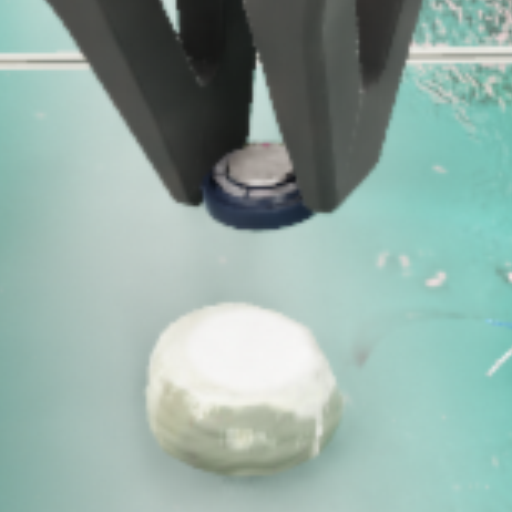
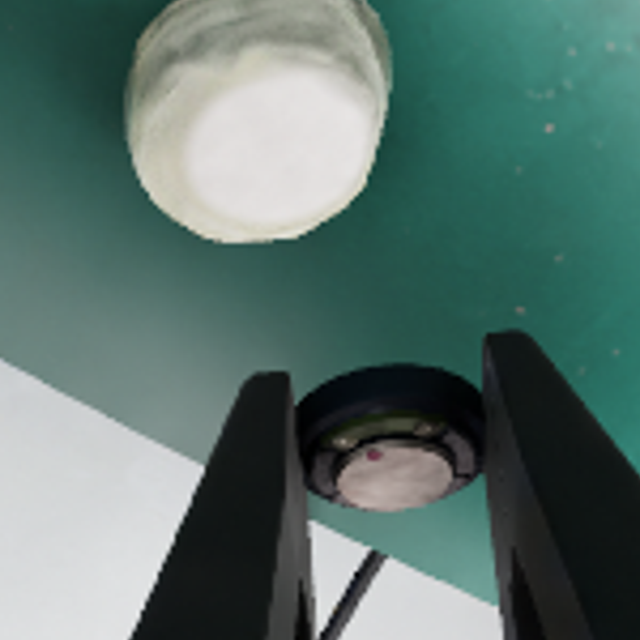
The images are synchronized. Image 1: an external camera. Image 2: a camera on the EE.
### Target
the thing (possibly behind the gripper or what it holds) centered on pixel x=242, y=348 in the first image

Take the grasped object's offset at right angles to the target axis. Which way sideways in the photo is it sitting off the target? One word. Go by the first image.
right
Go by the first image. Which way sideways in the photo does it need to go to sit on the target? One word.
left
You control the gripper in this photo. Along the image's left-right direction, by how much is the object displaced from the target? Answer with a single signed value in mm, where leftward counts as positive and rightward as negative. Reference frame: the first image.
-1.6 mm
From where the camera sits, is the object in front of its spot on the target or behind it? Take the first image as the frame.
in front
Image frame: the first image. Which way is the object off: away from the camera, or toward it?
toward
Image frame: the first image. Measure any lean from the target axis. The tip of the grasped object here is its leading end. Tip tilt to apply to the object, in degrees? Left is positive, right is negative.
+9°
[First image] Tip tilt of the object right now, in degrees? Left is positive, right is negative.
-9°
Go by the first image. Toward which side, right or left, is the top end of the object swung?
left
